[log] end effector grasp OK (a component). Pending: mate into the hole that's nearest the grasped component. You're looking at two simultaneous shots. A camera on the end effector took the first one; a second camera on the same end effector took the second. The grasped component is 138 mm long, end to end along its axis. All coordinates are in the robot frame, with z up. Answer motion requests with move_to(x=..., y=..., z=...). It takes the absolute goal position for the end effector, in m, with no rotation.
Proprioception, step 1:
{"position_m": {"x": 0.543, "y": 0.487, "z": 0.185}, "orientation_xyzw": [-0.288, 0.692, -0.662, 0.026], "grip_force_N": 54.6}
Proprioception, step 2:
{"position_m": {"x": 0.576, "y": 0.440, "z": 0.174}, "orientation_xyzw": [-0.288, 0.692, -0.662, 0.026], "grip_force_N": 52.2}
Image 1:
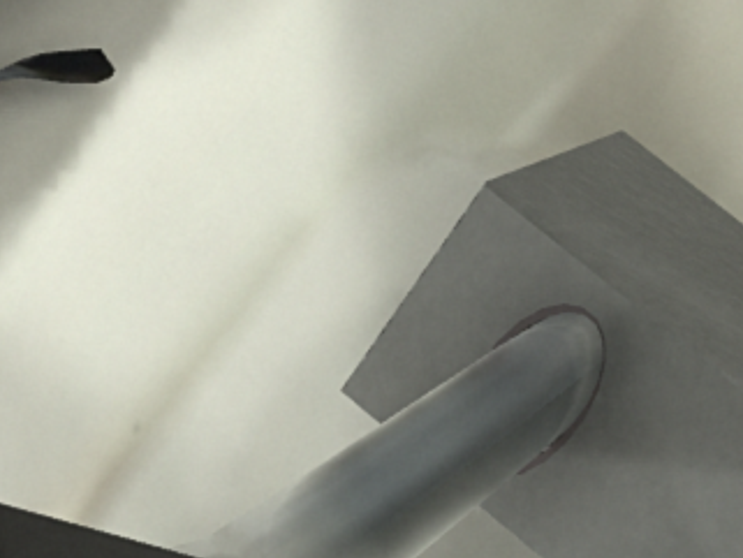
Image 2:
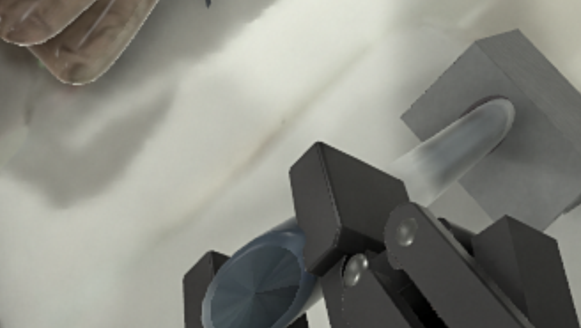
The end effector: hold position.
move_to(x=0.576, y=0.440, z=0.174)
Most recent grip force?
52.2 N
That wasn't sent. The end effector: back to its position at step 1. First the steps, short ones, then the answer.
Now at {"x": 0.576, "y": 0.440, "z": 0.174}
Move by {"x": -0.033, "y": 0.047, "z": 0.011}
x: 0.576 - 0.033 = 0.543
y: 0.440 + 0.047 = 0.487
z: 0.174 + 0.011 = 0.185
Final answer: move_to(x=0.543, y=0.487, z=0.185)
